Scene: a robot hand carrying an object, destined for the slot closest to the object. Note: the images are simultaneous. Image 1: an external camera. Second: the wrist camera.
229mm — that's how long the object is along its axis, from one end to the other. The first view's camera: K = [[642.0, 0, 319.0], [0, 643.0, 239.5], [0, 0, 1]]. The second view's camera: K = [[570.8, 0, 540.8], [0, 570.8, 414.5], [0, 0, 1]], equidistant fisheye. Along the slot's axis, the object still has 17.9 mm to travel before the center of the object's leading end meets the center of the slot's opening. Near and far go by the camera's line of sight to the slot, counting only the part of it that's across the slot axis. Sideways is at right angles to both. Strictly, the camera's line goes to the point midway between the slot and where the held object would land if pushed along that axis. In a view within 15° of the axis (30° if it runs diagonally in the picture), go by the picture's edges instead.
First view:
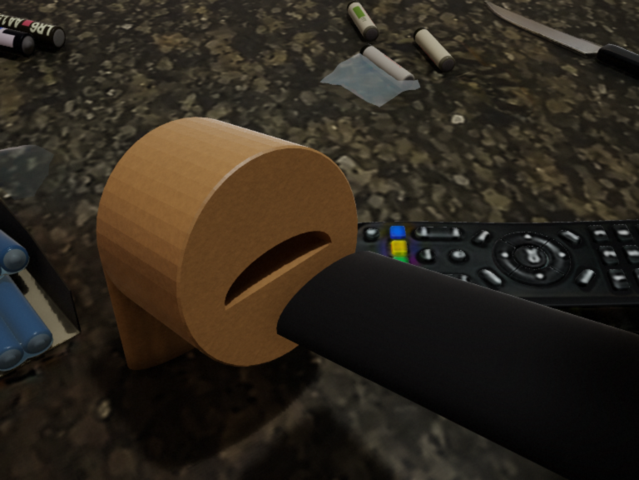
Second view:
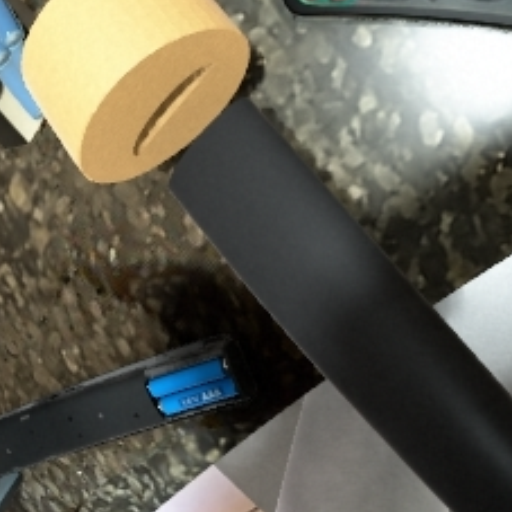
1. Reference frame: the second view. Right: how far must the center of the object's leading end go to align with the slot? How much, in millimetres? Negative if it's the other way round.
-1.6
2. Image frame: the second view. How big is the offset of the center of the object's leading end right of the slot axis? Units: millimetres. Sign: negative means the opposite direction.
1.6
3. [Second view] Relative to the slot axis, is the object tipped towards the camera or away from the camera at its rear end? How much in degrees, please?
5° towards
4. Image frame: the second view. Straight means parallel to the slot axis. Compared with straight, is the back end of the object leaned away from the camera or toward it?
Toward the camera
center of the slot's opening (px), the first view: (278, 260)
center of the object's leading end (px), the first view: (327, 281)
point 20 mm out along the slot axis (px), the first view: (328, 285)
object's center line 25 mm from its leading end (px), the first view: (402, 309)
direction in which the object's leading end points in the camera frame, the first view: [-0.70, -0.21, 0.69]
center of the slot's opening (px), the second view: (166, 108)
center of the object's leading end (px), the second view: (200, 143)
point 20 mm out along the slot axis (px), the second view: (199, 151)
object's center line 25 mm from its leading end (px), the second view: (245, 198)
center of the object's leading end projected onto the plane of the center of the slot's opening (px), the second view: (170, 105)
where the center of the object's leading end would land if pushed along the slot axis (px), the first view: (283, 259)
